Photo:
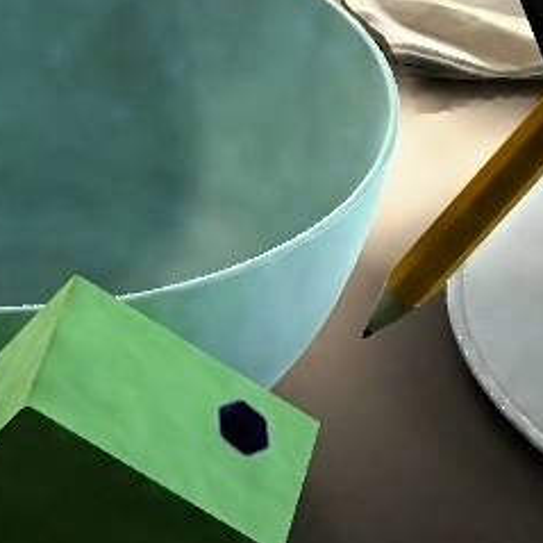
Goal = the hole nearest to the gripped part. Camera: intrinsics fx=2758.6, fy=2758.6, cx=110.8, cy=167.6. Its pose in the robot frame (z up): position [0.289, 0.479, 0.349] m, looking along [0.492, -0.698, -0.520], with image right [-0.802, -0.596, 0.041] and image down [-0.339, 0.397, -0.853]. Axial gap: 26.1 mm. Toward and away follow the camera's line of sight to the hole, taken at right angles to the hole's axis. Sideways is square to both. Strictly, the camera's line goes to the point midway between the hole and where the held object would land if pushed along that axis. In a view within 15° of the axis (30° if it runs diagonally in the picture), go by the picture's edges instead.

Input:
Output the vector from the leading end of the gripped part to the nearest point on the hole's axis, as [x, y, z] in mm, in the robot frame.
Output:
[1.2, 7.9, 0.8]

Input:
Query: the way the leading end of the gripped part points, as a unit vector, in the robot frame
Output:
[0.48, 0.01, -0.88]

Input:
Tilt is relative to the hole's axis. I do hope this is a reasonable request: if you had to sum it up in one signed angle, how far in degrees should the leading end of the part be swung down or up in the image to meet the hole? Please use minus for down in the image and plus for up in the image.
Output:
+5°

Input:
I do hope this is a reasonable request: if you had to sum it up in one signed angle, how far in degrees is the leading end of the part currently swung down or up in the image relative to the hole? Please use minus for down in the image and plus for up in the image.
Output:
-5°

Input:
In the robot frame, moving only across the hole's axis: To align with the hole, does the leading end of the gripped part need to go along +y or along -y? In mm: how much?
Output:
8 mm +y

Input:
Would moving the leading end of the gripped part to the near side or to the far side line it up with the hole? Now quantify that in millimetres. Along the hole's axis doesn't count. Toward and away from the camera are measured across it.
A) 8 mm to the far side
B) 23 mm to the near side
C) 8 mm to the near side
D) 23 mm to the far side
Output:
C

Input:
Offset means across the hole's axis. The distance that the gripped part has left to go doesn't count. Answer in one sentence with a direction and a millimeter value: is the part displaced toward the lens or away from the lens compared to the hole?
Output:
It is displaced 8 mm away from the lens.

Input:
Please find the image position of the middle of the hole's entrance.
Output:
[243, 427]

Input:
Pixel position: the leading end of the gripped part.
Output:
[363, 337]

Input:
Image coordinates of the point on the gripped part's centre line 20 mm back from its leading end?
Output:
[427, 265]

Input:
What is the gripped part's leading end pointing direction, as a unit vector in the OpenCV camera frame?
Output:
[-0.43, 0.59, 0.69]

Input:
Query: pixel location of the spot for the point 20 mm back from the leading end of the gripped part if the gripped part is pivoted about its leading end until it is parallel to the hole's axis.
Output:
[435, 275]

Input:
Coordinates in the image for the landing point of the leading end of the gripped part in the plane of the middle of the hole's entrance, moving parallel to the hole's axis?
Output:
[276, 412]
